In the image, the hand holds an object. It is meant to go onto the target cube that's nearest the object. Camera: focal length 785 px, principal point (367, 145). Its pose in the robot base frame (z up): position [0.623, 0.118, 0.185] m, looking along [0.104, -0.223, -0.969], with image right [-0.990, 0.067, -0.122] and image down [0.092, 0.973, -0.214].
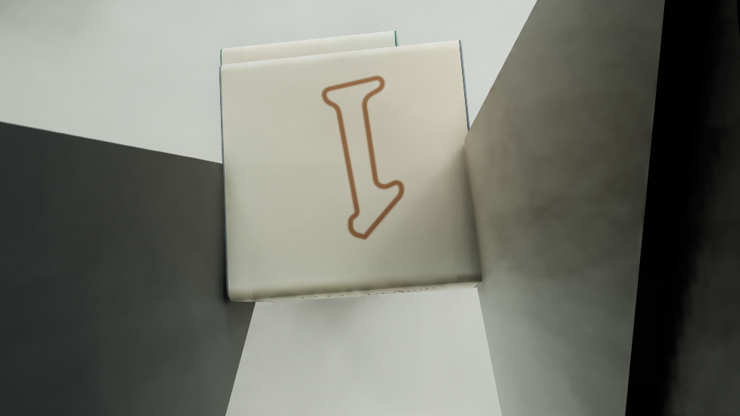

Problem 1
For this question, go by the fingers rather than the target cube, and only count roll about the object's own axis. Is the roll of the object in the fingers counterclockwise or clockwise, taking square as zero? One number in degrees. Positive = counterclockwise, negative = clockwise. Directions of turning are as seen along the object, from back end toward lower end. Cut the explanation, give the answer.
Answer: 0
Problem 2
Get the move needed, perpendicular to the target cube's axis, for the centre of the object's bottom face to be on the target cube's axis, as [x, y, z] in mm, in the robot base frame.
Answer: [8.6, -13.9, 0.0]
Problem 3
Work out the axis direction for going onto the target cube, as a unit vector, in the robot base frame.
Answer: [0.00, 0.00, -1.00]
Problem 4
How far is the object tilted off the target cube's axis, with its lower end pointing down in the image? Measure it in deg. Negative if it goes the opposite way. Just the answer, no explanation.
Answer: 0
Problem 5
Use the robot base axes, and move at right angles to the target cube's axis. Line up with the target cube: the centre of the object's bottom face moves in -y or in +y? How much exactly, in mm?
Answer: -y, 13.9 mm
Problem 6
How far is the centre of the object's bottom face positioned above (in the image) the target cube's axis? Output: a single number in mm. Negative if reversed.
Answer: -13.3
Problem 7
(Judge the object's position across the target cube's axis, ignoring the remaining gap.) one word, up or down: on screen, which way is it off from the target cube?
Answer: down
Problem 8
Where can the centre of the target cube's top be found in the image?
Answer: (311, 122)
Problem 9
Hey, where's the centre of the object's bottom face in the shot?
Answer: (368, 199)
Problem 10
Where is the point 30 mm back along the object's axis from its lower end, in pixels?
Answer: (339, 165)
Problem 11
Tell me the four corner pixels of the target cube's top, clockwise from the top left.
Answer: (218, 46), (397, 27), (411, 203), (223, 219)
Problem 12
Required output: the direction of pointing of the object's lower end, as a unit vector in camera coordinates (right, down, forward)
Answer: [0.12, 0.21, 0.97]
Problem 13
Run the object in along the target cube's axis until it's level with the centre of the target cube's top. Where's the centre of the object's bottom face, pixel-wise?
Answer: (369, 201)
